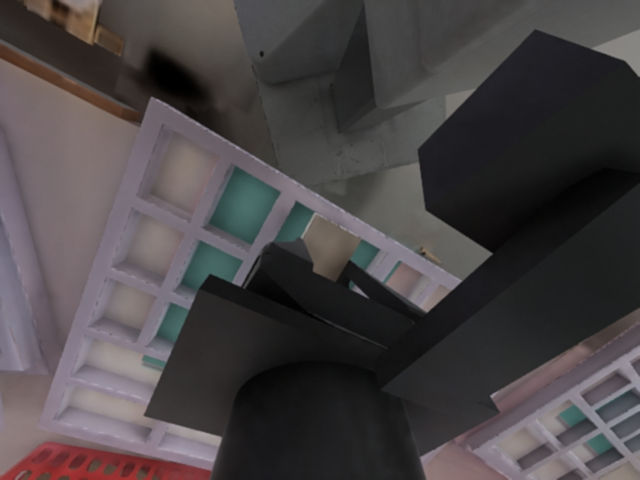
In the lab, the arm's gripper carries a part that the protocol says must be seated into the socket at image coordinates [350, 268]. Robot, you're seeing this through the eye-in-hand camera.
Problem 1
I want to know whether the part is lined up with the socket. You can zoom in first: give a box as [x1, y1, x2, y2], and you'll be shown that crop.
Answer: [160, 100, 380, 320]
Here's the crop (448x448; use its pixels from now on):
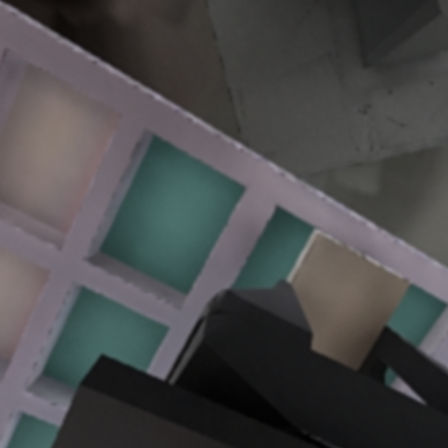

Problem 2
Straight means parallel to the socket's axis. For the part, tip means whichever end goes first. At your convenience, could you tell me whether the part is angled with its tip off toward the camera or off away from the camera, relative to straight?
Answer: Away

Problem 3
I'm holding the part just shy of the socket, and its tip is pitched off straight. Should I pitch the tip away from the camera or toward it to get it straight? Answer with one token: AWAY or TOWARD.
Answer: TOWARD

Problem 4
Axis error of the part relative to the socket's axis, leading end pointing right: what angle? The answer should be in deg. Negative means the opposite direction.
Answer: -5

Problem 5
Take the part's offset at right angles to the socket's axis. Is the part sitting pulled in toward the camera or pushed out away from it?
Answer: Pulled in toward the camera, 31.1 mm.

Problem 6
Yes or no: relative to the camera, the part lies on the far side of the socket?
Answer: No
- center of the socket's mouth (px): (387, 343)
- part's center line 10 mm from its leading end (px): (328, 323)
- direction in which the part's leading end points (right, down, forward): [-0.14, -0.24, 0.96]
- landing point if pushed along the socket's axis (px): (320, 294)
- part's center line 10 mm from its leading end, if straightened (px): (326, 326)
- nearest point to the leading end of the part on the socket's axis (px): (399, 368)
